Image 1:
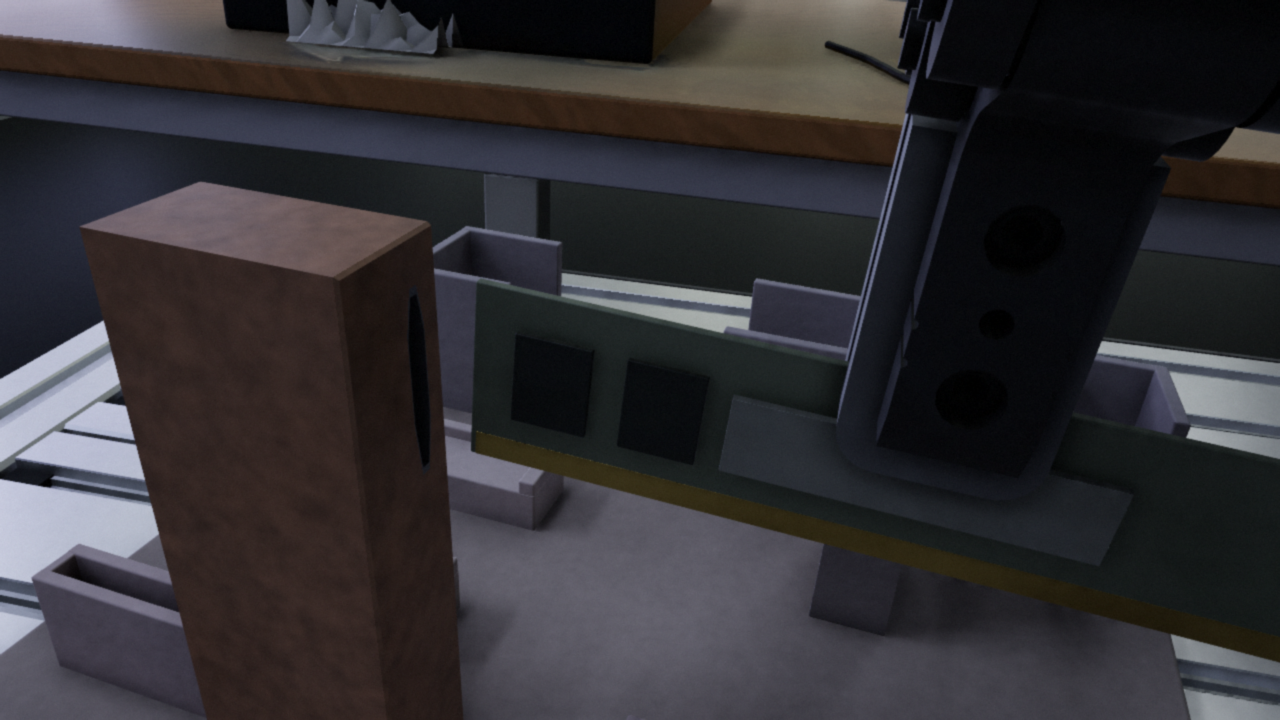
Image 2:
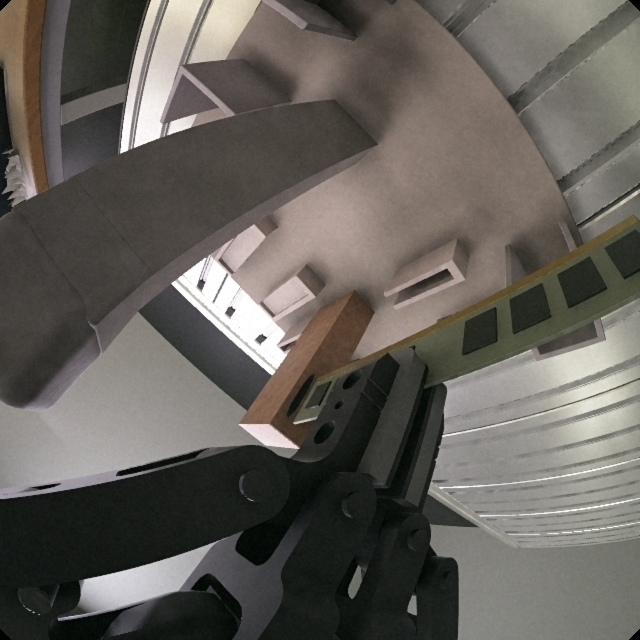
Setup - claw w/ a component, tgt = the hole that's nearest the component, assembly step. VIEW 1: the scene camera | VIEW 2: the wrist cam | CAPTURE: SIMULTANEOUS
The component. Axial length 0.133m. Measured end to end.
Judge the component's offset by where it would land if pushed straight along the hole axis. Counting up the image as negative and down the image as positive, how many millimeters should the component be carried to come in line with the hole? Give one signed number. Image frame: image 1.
+3.6 mm
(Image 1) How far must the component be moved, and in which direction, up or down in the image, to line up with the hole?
3.6 mm down
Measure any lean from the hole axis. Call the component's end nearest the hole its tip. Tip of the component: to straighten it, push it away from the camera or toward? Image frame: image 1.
Away
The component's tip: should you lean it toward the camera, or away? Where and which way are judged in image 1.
away
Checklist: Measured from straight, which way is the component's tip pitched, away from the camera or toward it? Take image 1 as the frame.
The tip is pitched 6° toward the camera.
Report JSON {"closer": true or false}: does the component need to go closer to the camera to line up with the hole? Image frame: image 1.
{"closer": false}
